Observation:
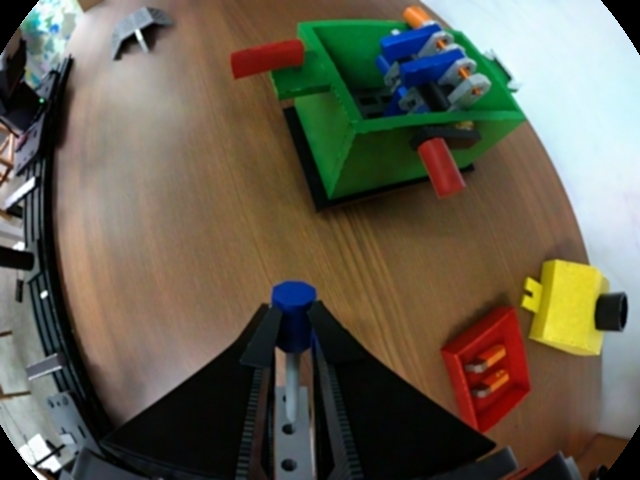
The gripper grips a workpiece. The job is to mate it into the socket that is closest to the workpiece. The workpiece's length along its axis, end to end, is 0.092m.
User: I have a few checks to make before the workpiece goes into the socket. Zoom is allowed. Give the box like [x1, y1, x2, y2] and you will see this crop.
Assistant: [250, 380, 350, 480]
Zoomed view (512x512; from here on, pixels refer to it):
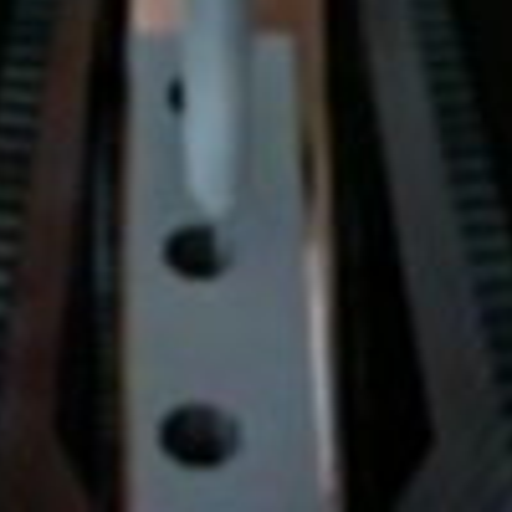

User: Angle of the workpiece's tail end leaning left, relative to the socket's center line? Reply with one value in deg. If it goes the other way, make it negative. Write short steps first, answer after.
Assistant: Leading end at [218, 208]
30 mm back along its center line: [218, 68]
If it were straight, that would be at [218, 44]
The difference has a component of 0.1 px left
At about 10.15 px/mm, that's 0.1 / 10.15 = 0.0 mm
Its tail end leans asin(0.0 / 30) = 0° that way
Answer: 0

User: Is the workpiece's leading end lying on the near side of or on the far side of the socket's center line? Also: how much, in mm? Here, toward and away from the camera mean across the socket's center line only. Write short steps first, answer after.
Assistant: Leading end at [218, 208], socket at [199, 252]
Gap along the axis ≈ 15.5 mm
Pushed straight in, it lands at [219, 274]
Its miss has a component of 22.3 px to the near side
Scale that way ≈ 6.32 px/mm
Offset = 22.3 / 6.32 = 3.5 mm
Answer: near side, 3.5 mm

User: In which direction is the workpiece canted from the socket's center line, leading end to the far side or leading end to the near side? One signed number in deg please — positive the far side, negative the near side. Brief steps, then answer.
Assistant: If it were straight, the workpiece would be seen about 35° from end-on
It's seen about 29° from end-on
Its tail end leans 35 - 29 = 6° to the near side, so its leading end points to the far side
Answer: 6

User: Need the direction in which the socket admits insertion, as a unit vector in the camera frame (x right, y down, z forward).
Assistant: [-0.06, 0.97, 0.25]

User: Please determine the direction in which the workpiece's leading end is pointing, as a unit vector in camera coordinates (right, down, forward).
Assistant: [-0.07, 0.94, 0.35]
